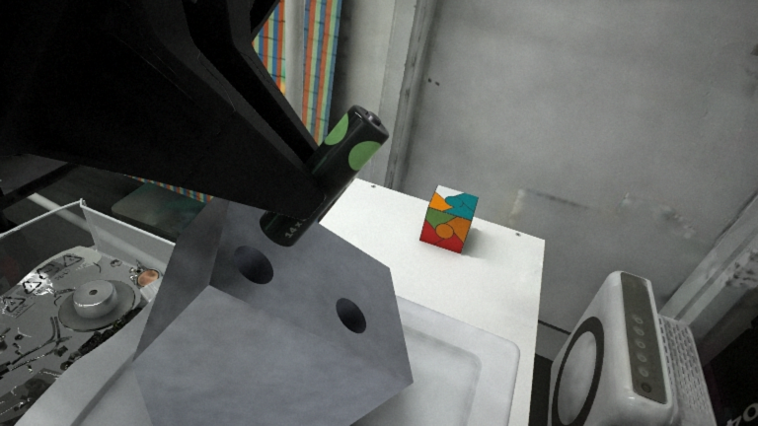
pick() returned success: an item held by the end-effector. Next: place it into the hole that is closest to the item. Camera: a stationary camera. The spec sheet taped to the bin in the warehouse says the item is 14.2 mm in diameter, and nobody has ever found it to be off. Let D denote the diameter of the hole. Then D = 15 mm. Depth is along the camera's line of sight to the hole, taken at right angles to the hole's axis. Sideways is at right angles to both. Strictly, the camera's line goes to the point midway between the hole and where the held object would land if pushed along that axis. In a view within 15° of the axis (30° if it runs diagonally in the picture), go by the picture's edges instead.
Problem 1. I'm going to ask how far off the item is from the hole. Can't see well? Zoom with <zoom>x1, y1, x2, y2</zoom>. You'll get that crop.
<zoom>180, 110, 390, 320</zoom>
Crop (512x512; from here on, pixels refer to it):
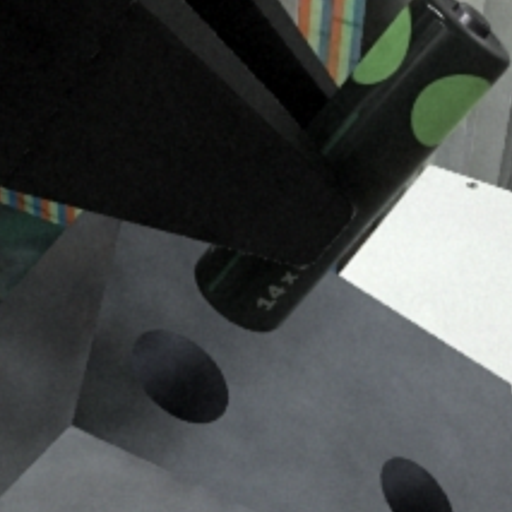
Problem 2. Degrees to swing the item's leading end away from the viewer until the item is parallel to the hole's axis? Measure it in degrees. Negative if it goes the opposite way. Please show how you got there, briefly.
If it were straight, the item would be seen about 58° from end-on
It's seen about 60° from end-on
Its back end leans 60 - 58 = 2° away from the viewer, so its leading end points toward the viewer
=> 2
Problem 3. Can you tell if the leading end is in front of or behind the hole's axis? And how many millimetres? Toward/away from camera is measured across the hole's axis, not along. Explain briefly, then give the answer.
Leading end at (236,296), hole at (181,375)
Gap along the axis ≈ 8.5 mm
Pushed straight in, it lands at (199,333)
Its miss has a component of 42.9 px away from the viewer
Scale that way ≈ 4.51 px/mm
Offset = 42.9 / 4.51 = 9.5 mm
=> Behind, 9.5 mm
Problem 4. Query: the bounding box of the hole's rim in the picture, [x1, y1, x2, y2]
[130, 329, 228, 423]
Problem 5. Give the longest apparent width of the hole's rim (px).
115 px
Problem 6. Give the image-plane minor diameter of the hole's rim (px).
71 px
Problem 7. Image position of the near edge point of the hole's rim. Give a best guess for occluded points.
(154,402)
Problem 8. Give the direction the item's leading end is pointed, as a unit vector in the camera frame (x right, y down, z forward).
[-0.65, 0.68, 0.34]
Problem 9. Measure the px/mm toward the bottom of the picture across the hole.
7.7
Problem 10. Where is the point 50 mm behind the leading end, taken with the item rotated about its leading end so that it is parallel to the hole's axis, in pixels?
(491,41)
